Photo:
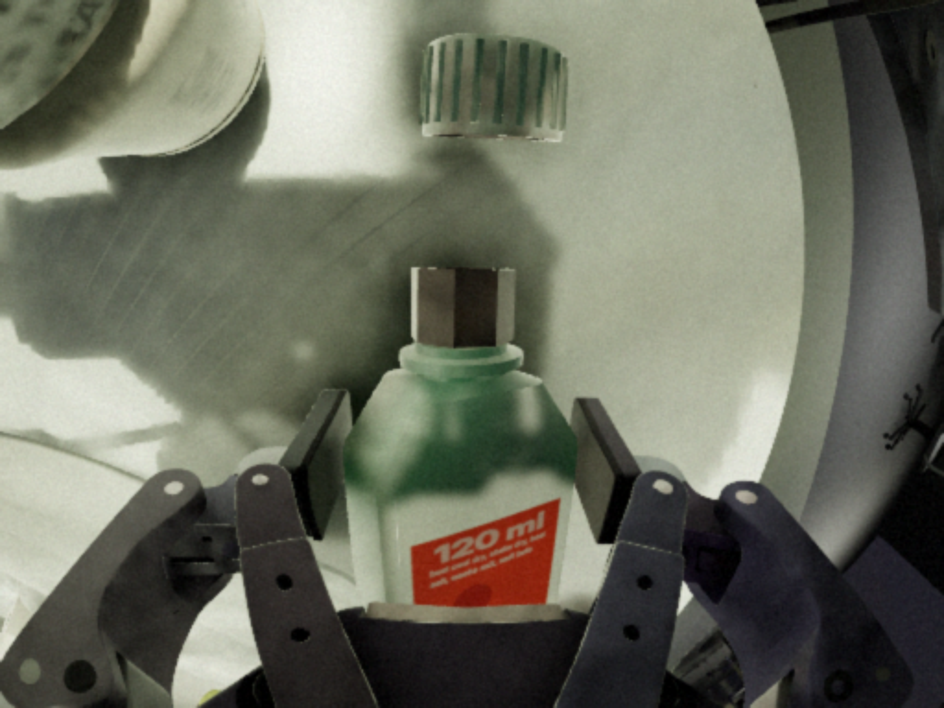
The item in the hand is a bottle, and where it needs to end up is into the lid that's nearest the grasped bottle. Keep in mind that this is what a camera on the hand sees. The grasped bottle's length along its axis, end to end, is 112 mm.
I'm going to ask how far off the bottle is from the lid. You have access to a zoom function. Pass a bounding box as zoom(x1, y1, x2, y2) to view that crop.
zoom(160, 10, 670, 520)
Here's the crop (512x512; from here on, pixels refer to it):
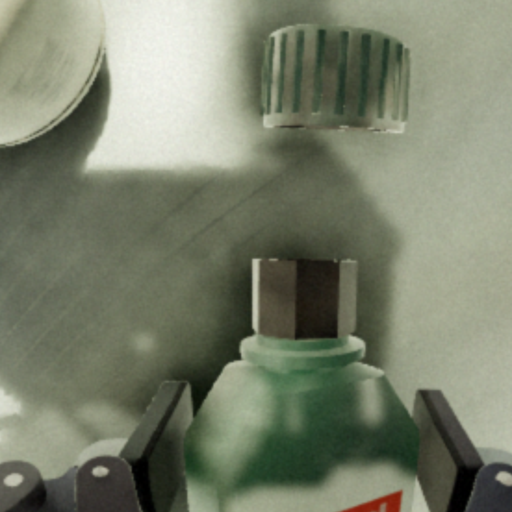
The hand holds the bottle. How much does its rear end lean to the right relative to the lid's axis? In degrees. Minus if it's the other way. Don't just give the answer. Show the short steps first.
Leading end at [304, 259]
50 mm back along its center line: [300, 455]
If it were straight, that would be at [297, 432]
The difference has a component of 4.3 px to the right
At about 3.68 px/mm, that's 4.3 / 3.68 = 1.2 mm
Its rear end leans asin(1.2 / 50) = 1° that way, so its leading end points to the left
So: 1
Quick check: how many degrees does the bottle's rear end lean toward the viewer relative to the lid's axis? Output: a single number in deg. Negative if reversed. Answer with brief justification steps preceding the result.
Leading end at [304, 259]
50 mm back along its center line: [300, 455]
If it were straight, that would be at [297, 432]
The difference has a component of 26.8 px toward the viewer
At about 2.24 px/mm, that's 26.8 / 2.24 = 12.0 mm
Its rear end leans asin(12.0 / 50) = 14° that way, so its leading end points away from the viewer
So: 14
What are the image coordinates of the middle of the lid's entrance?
[333, 127]
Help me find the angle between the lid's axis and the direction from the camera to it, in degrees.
87
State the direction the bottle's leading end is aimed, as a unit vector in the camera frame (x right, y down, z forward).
[0.03, -0.98, -0.20]
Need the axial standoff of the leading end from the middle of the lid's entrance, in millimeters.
31.1
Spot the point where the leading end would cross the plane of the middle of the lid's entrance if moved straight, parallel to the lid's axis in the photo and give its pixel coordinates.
[310, 126]
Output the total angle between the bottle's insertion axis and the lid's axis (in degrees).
14
